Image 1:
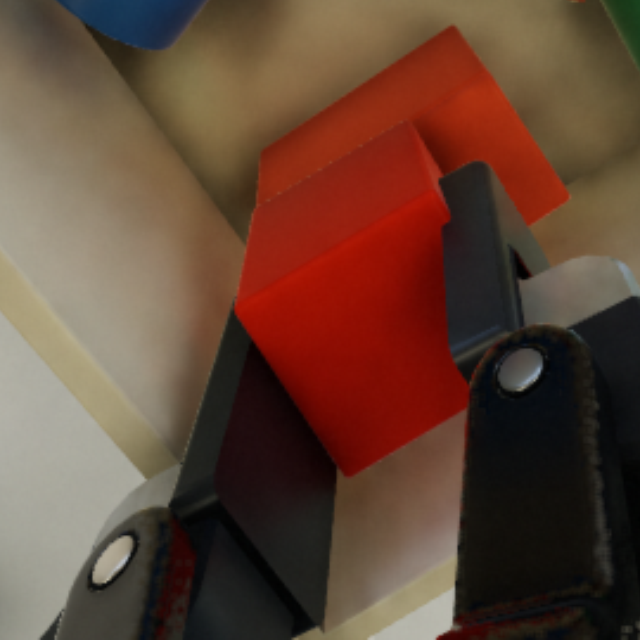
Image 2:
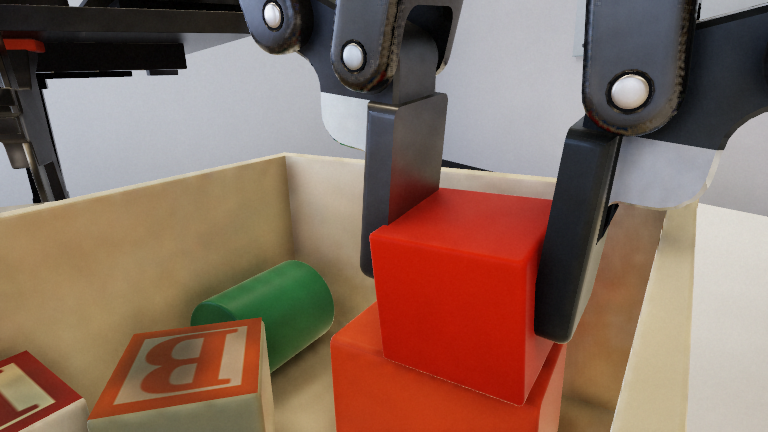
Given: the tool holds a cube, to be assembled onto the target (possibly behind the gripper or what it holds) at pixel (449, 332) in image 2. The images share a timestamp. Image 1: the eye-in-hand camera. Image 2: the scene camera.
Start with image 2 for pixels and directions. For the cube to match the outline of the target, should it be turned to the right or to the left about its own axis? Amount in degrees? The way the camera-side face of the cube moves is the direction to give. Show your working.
Across its leading end, its midline runs from (416, 322) to (546, 361)
Matched to the target, that would run from (414, 324) to (547, 358)
So it's rolled about 4° to the left
Answer: Right, 4 degrees
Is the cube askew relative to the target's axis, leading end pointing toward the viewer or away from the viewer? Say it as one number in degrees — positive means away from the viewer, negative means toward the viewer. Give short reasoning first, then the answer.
Leading end at (475, 340)
20 mm back along its center line: (473, 257)
If it were straight, that would be at (479, 254)
The difference has a component of 3.3 px toward the viewer
At about 1.87 px/mm, that's 3.3 / 1.87 = 1.8 mm
Its tail end leans asin(1.8 / 20) = 5° that way, so its leading end points away from the viewer
Answer: 5
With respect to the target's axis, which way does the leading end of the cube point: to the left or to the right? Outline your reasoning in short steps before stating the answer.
Leading end at (475, 340)
20 mm back along its center line: (473, 257)
If it were straight, that would be at (479, 254)
The difference has a component of 5.5 px to the left
At about 5.05 px/mm, that's 5.5 / 5.05 = 1.1 mm
Its tail end leans asin(1.1 / 20) = 3° that way, so its leading end points to the right
Answer: Right
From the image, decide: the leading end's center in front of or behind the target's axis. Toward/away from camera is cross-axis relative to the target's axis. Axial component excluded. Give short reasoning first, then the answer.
Image 2: leading end at (475, 340), target at (449, 332)
Image 1: leading end at (373, 232), target at (418, 215)
Let g be the gap along the axis, d the offset away from image 2's camera, and s the offset to the right in image 2
s ≈ 5.9 mm
In image 2 it looks -1.4 mm out along the axis: 0.86 g + 0.52 d - 0.02 s = -1.4
In image 1 it looks -7.9 mm across the axis (right is positive): 0.6 d - 0.8 s = -7.9
Solving: g = 1.7 mm, d = -5.3 mm
Answer: In front
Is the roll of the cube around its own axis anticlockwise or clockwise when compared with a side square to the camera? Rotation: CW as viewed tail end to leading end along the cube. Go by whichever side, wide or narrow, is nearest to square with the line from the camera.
Clockwise
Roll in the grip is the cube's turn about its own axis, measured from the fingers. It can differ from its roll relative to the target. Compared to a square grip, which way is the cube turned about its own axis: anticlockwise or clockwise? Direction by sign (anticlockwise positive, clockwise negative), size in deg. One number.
-1
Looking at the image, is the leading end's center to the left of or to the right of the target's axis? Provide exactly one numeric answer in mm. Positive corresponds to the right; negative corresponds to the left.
5.9
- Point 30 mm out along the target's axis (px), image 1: (456, 339)
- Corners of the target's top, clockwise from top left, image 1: (252, 230), (490, 72), (575, 201), (349, 350)
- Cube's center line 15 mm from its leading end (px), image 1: (380, 281)
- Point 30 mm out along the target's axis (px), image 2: (451, 207)
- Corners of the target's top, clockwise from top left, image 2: (328, 336), (390, 286), (569, 327), (540, 404)
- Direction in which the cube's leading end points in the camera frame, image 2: [0.10, 0.92, 0.37]
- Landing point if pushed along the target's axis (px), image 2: (475, 347)
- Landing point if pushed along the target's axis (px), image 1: (372, 226)
